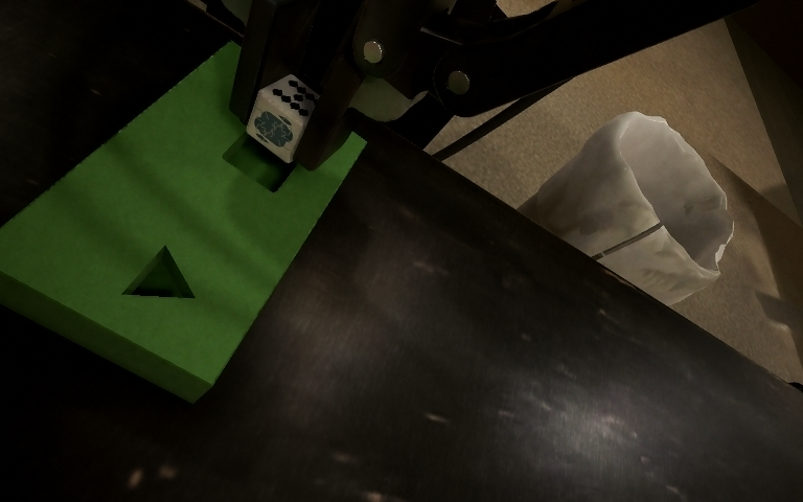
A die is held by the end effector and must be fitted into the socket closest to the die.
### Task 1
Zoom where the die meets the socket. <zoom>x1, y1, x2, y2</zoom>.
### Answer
<zoom>180, 30, 370, 220</zoom>
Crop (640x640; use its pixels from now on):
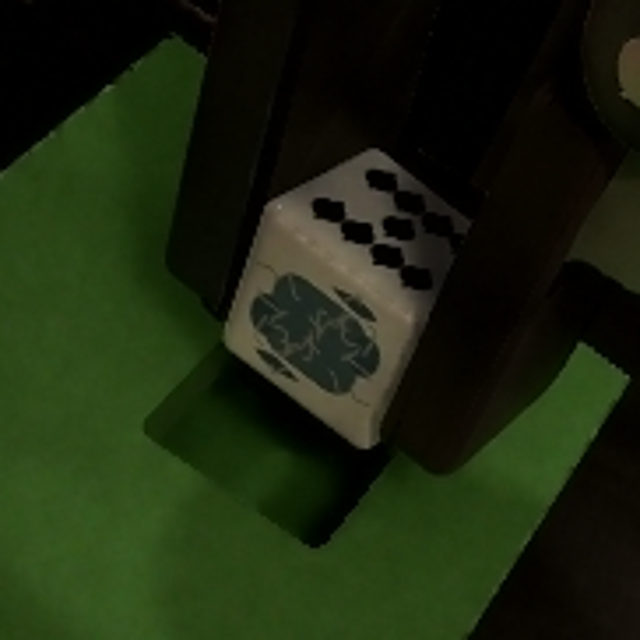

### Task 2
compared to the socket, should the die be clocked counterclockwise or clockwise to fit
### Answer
counterclockwise

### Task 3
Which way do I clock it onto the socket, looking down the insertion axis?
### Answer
Counterclockwise

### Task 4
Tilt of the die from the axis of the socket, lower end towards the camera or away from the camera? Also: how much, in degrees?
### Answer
Towards, 8 degrees

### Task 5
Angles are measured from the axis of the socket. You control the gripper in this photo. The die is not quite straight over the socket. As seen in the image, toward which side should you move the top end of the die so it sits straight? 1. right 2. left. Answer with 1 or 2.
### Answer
1

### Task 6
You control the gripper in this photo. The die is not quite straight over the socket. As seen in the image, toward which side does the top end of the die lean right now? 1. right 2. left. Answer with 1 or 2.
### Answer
2

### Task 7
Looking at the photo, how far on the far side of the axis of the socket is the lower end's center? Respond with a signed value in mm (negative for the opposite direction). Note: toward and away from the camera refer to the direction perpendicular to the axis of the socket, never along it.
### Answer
+4.1

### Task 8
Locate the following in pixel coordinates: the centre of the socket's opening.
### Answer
(282, 429)

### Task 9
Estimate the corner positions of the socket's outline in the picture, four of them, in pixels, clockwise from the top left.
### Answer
(246, 310), (414, 429), (320, 554), (135, 429)

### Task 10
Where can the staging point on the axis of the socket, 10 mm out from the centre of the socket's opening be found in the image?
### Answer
(314, 365)

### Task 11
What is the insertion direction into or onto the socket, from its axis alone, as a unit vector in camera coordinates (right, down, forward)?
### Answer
[-0.51, 0.40, 0.76]

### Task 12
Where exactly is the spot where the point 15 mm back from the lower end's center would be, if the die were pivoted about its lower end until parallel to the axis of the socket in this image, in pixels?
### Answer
(397, 258)

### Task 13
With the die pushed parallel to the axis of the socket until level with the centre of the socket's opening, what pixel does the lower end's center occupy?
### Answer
(319, 410)
